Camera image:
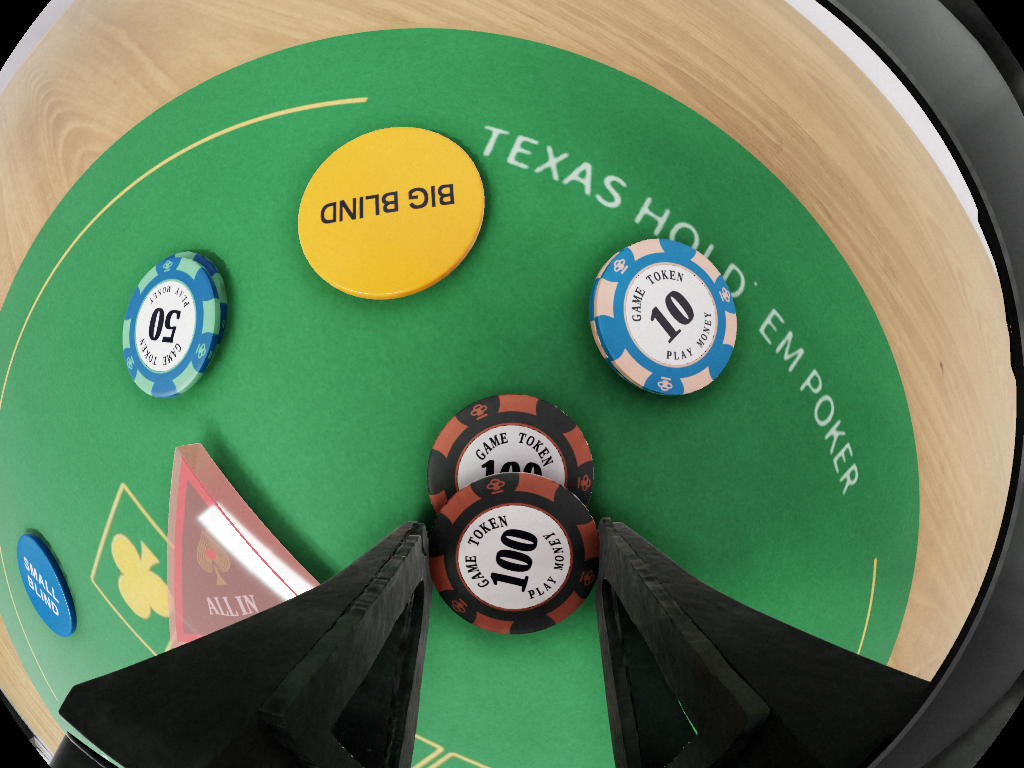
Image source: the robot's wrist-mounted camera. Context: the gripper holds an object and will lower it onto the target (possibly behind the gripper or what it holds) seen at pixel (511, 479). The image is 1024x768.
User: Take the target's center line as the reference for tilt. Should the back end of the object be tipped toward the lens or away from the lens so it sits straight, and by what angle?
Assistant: Away from the lens, 6°
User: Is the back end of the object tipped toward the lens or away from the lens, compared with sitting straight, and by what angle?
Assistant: Toward the lens, 6°
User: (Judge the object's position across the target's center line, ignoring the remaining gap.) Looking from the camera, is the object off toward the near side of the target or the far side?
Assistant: Far side
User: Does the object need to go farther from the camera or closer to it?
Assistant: Closer to the camera, by 17 mm.
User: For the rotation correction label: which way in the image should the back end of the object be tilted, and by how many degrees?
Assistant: Right, 3°
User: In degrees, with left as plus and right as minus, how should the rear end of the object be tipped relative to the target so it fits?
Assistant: -3°
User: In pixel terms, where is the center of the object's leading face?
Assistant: (514, 555)
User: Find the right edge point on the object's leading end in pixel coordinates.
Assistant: (597, 533)
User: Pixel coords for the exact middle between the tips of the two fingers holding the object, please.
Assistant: (514, 545)
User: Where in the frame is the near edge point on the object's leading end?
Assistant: (493, 473)
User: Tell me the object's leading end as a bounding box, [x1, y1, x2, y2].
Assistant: [429, 471, 599, 629]
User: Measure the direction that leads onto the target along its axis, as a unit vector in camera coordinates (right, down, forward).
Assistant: [-0.07, 0.02, 1.00]
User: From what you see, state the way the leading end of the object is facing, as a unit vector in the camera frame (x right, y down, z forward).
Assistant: [0.00, 0.11, 0.99]
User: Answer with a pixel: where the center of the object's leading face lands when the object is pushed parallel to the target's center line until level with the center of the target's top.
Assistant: (513, 549)
